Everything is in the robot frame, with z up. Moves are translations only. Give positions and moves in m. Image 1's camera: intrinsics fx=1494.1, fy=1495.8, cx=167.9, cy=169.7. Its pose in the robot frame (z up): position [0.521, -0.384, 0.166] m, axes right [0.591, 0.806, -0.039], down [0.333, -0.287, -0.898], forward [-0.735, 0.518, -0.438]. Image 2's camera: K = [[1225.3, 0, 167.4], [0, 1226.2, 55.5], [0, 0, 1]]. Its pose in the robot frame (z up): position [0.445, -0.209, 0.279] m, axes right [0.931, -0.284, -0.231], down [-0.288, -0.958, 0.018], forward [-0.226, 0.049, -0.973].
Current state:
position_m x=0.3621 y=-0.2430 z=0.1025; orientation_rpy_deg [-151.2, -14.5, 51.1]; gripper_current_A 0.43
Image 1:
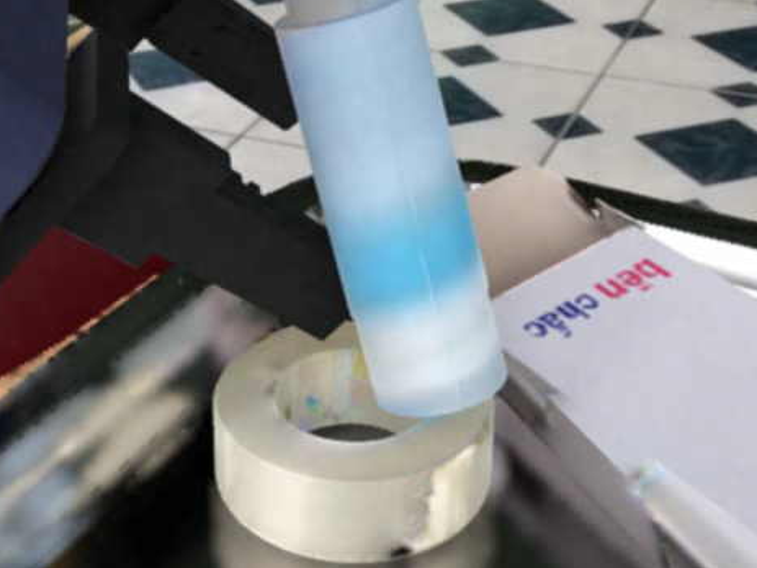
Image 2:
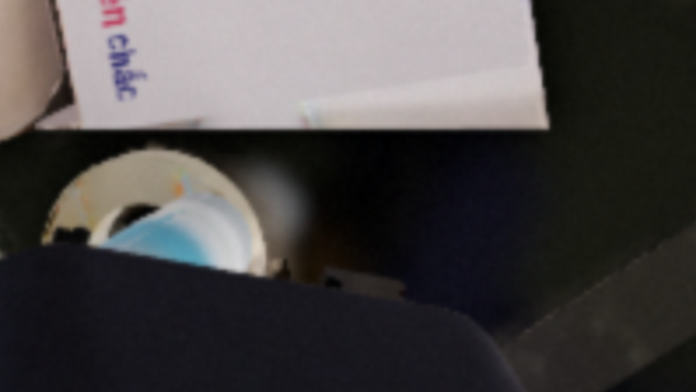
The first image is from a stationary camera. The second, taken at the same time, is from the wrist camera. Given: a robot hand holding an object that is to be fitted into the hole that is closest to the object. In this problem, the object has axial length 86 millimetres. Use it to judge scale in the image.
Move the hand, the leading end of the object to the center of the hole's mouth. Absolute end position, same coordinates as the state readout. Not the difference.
x=0.3449 y=-0.2460 z=0.0930
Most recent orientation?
[-151.2, -14.5, 51.1]
